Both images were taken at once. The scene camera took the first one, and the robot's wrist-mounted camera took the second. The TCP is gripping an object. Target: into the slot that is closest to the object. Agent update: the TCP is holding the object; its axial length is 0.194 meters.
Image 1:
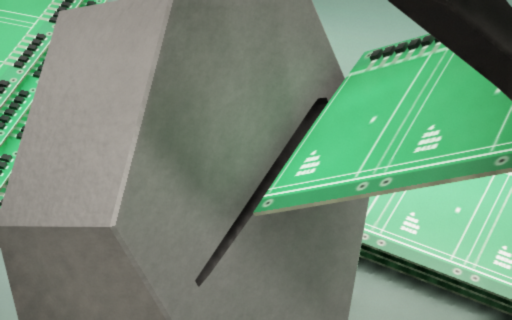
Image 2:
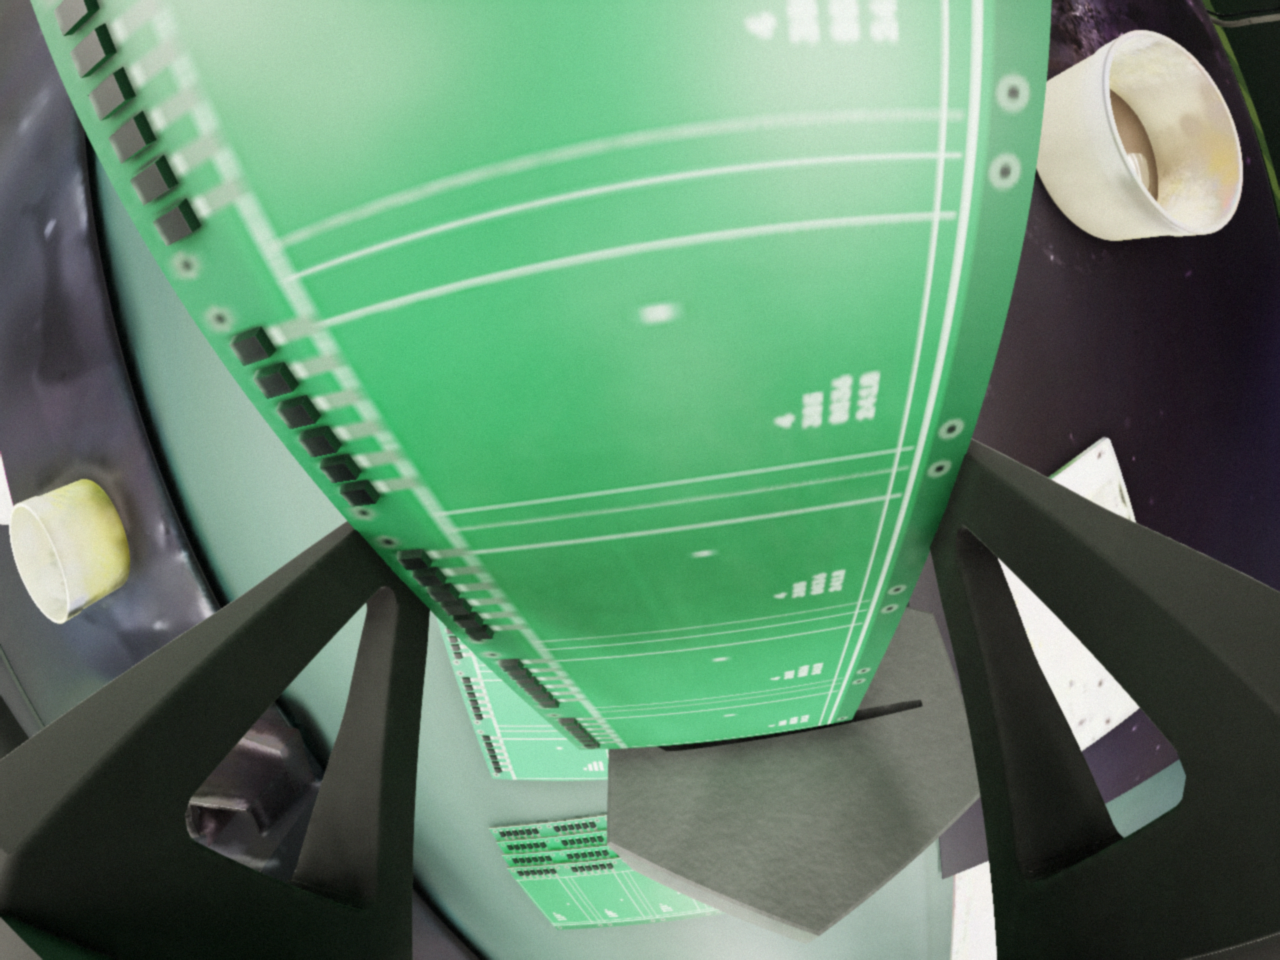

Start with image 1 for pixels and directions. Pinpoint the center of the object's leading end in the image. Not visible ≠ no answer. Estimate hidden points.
(314, 126)

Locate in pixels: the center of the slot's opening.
(268, 184)

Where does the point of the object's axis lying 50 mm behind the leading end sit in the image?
(461, 91)

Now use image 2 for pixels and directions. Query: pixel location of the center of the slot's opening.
(790, 725)

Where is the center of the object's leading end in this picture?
(714, 738)

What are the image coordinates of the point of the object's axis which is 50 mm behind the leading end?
(699, 681)

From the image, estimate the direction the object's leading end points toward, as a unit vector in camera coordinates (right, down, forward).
[0.18, 0.63, 0.76]

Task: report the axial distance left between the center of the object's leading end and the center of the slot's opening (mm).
5.7 mm

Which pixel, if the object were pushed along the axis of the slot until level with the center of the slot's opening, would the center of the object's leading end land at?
(715, 745)

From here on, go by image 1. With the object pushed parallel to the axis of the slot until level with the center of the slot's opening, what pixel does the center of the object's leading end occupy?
(298, 127)

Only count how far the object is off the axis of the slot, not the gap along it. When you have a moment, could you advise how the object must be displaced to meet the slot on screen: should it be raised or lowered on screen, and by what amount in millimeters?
Lowered, 16.2 mm

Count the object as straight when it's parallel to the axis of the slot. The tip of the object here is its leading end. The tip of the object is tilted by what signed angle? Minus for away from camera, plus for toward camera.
-5°

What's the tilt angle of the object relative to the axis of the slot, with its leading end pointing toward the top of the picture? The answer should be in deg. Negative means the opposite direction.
-7

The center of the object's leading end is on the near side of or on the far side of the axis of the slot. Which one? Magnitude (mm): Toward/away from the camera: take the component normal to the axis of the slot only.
far side, 16.4 mm

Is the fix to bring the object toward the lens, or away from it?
Toward the lens, 16.4 mm.
